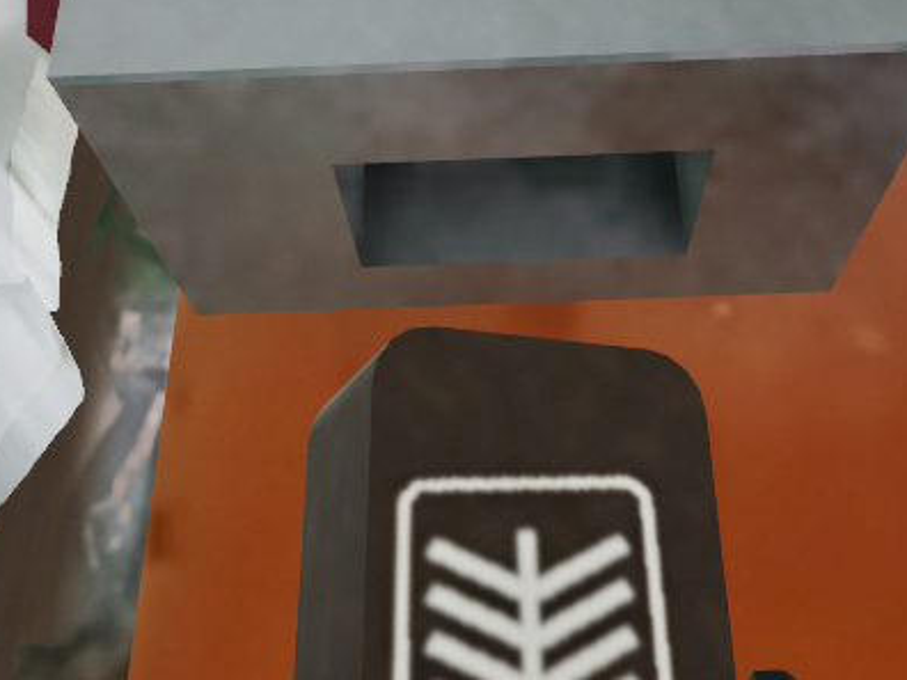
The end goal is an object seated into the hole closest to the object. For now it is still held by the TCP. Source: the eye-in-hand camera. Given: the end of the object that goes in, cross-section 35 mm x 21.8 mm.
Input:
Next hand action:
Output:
Turn the object 24° counterclockwise, as seen from its tail end. Shift the object 3.2 mm right. Then push it straight in.
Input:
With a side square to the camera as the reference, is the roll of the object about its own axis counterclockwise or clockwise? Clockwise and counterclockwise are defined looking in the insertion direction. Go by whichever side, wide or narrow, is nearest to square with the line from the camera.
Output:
clockwise
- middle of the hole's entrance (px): (523, 213)
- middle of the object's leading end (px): (500, 371)
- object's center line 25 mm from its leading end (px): (510, 628)
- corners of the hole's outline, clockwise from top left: (331, 164), (715, 149), (686, 254), (361, 267)
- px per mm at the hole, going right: 9.0
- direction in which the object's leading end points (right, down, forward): [-0.03, -0.88, 0.48]
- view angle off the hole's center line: 64°
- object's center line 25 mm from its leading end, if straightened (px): (509, 628)
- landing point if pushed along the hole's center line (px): (494, 214)
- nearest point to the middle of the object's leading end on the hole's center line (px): (531, 370)
